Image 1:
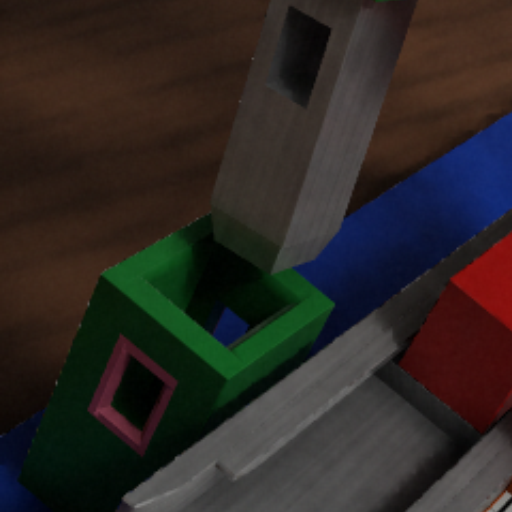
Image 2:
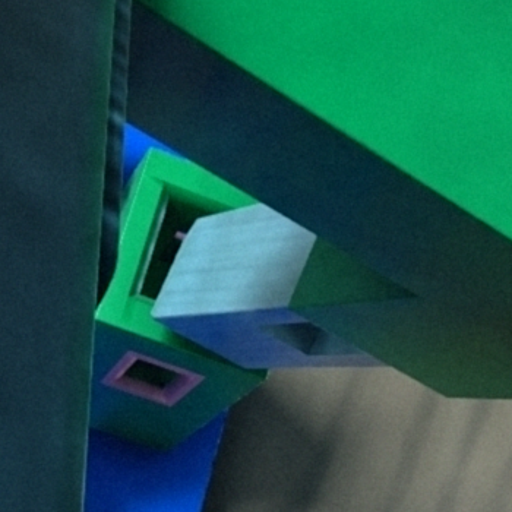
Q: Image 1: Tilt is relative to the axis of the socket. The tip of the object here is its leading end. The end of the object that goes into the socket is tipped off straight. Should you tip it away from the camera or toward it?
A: away
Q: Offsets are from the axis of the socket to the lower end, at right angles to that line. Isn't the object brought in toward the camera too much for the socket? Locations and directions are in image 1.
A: No
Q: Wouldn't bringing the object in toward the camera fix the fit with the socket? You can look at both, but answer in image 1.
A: Yes
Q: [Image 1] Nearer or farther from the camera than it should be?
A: farther
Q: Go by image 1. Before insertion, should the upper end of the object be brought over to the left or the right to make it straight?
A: right
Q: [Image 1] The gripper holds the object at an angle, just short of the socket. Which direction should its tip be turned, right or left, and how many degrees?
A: Left, 7 degrees
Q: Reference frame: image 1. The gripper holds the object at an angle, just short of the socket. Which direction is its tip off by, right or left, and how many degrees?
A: Right, 7 degrees
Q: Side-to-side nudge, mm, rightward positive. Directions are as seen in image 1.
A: -3 mm
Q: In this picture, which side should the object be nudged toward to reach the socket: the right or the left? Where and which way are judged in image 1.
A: It should be nudged toward the left.
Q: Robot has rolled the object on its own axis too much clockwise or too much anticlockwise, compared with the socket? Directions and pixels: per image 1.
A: clockwise
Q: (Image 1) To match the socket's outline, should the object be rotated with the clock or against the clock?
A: against
